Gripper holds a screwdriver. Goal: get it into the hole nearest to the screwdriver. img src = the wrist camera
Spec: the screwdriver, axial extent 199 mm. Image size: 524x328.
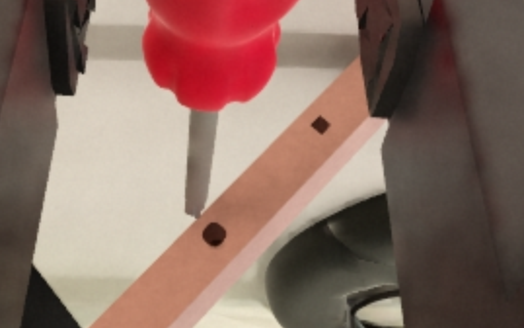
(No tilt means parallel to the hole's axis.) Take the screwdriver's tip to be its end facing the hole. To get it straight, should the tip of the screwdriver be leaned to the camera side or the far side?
Lean it 3° to the camera side.
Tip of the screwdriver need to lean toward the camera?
Yes
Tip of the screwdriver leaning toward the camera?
No
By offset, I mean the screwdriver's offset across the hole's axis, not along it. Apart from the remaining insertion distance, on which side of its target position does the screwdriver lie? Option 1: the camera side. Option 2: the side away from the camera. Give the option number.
2
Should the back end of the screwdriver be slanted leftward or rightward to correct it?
It should be slanted leftward.
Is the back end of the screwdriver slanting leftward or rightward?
It slants rightward.
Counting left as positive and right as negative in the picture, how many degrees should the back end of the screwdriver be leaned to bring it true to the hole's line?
6°
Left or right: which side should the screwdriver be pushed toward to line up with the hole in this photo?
right
